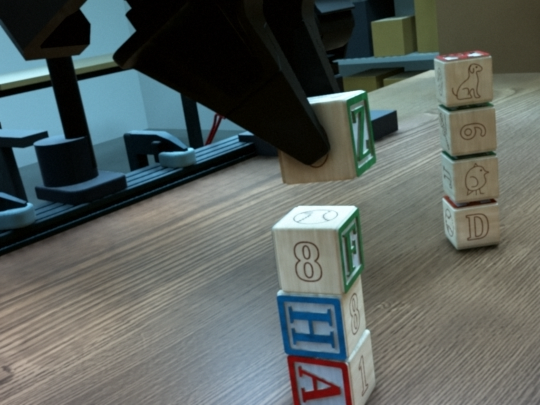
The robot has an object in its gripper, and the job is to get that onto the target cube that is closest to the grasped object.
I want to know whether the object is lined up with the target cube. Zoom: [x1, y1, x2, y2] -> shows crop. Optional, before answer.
[230, 90, 470, 330]
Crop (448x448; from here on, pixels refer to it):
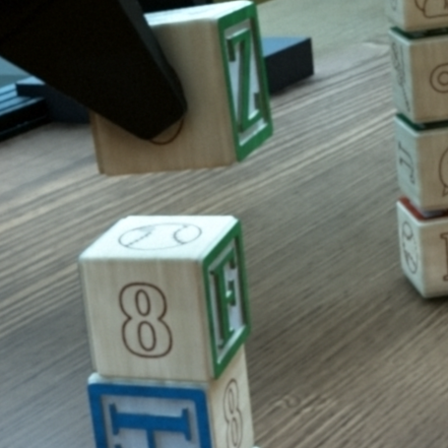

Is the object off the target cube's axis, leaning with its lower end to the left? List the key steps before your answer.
Lower end at (189, 156)
20 mm back along its center line: (175, 62)
If it were straight, that would be at (178, 63)
The difference has a component of 2.9 px to the left
At about 4.87 px/mm, that's 2.9 / 4.87 = 0.6 mm
Its upper end leans asin(0.6 / 20) = 2° that way, so its lower end points to the right
Final answer: No

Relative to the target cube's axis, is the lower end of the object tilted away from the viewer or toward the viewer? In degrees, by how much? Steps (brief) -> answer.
Lower end at (189, 156)
20 mm back along its center line: (175, 62)
If it were straight, that would be at (178, 63)
The difference has a component of 1.5 px away from the viewer
At about 0.92 px/mm, that's 1.5 / 0.92 = 1.6 mm
Its upper end leans asin(1.6 / 20) = 5° that way, so its lower end points toward the viewer
Final answer: Toward, 5°

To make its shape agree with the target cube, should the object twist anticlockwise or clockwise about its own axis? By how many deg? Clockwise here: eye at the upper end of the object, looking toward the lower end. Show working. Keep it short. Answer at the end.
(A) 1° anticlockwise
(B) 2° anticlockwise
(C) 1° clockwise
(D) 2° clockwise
Across its lower end, its midline runs from (124, 162) to (257, 150)
Matched to the target cube, that would run from (124, 161) to (256, 150)
So it's rolled about 2° anticlockwise
Final answer: D

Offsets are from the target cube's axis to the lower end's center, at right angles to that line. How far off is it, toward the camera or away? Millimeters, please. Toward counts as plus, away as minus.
+16.6 mm

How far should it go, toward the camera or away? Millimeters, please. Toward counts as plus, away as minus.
-16.6 mm

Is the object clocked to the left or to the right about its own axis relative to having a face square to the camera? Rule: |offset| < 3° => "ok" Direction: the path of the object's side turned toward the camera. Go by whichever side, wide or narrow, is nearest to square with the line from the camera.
Left
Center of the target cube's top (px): (159, 234)
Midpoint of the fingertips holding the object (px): (192, 112)
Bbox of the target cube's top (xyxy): [74, 213, 241, 258]
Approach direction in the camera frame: [0.14, 0.95, 0.29]
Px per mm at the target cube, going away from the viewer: 1.4
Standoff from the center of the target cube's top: 22.0 mm
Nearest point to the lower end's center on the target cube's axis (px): (148, 142)
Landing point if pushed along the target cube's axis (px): (200, 254)
